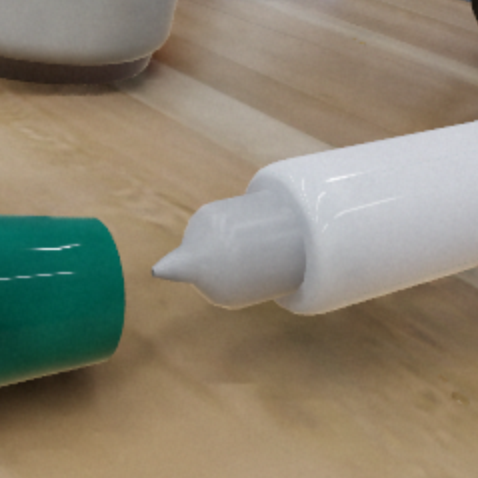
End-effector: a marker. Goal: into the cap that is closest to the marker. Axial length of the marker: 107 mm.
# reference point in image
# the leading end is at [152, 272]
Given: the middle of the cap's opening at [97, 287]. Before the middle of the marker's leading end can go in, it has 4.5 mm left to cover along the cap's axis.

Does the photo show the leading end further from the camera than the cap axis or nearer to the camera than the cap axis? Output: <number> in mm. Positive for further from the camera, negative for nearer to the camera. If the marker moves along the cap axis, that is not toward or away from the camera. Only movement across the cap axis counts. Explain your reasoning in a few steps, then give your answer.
Leading end at [152, 272], cap at [97, 287]
Gap along the axis ≈ 4.5 mm
Pushed straight in, it lands at [113, 276]
Its miss has a component of 16.8 px nearer to the camera
Scale that way ≈ 3.66 px/mm
Offset = 16.8 / 3.66 = 4.6 mm
Answer: -4.6
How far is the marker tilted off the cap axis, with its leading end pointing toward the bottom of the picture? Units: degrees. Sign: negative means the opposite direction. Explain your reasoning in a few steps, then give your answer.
Leading end at [152, 272]
30 mm back along its center line: [382, 214]
If it were straight, that would be at [369, 251]
The difference has a component of 33.9 px toward the top of the picture
At about 8.33 px/mm, that's 33.9 / 8.33 = 4.1 mm
Its back end leans asin(4.1 / 30) = 8° that way, so its leading end points toward the bottom of the picture
Answer: 8
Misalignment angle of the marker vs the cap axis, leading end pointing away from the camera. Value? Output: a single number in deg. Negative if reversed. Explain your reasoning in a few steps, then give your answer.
Leading end at [152, 272]
30 mm back along its center line: [382, 214]
If it were straight, that would be at [369, 251]
The difference has a component of 21.0 px nearer to the camera
At about 5.86 px/mm, that's 21.0 / 5.86 = 3.6 mm
Its back end leans asin(3.6 / 30) = 7° that way, so its leading end points further from the camera
Answer: 7
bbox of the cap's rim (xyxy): [74, 223, 123, 353]
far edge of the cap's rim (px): [75, 289]
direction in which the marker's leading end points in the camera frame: [-0.91, 0.16, -0.38]
